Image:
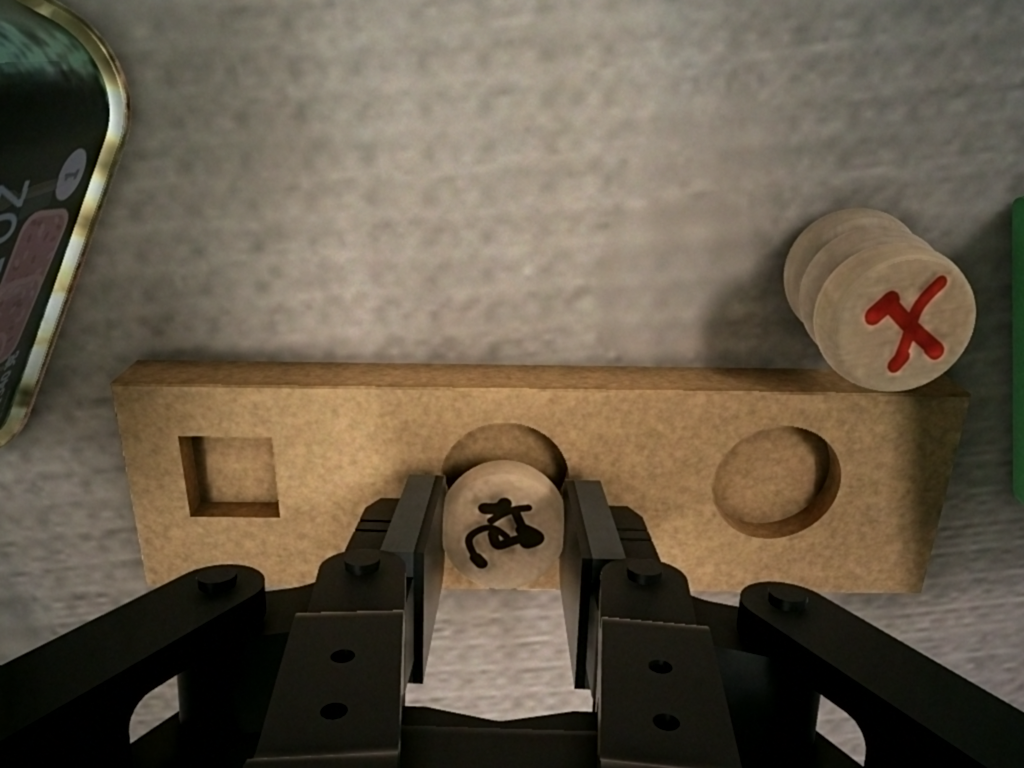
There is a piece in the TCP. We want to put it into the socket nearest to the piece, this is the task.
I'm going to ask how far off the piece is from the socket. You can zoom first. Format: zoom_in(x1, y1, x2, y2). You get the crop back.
zoom_in(380, 370, 660, 650)
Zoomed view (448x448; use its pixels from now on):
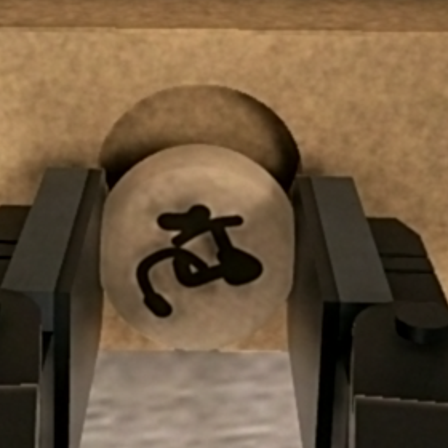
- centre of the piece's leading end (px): (197, 230)
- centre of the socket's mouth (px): (199, 177)
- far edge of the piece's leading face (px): (197, 316)
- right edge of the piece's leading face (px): (292, 230)
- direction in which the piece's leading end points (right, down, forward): [0.00, -0.24, 0.97]
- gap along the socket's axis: 0.17 cm
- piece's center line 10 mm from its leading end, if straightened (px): (197, 274)
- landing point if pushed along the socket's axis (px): (197, 223)

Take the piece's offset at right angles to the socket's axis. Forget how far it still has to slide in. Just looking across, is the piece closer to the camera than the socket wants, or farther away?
farther away

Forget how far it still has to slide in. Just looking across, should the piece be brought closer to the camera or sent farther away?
closer

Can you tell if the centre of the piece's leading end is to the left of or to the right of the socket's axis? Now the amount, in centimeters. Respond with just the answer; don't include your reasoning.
left, 0.03 cm

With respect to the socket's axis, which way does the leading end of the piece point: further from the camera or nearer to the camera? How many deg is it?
further, 9°

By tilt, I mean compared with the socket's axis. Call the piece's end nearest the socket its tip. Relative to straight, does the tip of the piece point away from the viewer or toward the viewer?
away
